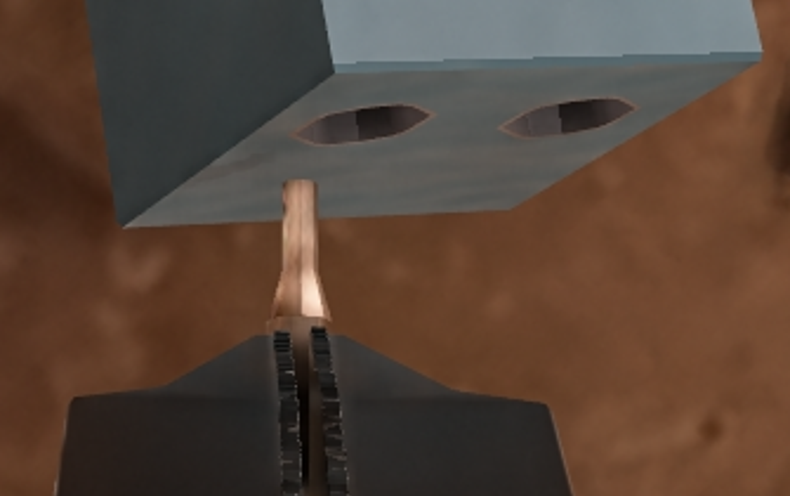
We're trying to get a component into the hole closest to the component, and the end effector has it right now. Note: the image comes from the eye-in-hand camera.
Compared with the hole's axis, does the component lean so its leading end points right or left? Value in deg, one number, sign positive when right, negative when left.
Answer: 9
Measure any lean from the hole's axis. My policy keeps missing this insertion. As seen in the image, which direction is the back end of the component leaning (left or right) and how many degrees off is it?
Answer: Left, 9 degrees
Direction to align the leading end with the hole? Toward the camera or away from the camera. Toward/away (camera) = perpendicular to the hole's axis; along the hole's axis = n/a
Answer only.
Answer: Toward
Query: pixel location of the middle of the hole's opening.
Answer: (362, 125)
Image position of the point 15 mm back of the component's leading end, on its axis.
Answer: (299, 404)
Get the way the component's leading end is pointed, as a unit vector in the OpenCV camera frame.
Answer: [0.02, -0.91, 0.41]
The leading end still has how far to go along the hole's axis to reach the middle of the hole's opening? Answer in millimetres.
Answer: 2.7 mm
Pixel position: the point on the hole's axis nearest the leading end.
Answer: (369, 163)
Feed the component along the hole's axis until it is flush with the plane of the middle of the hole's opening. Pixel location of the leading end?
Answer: (293, 145)
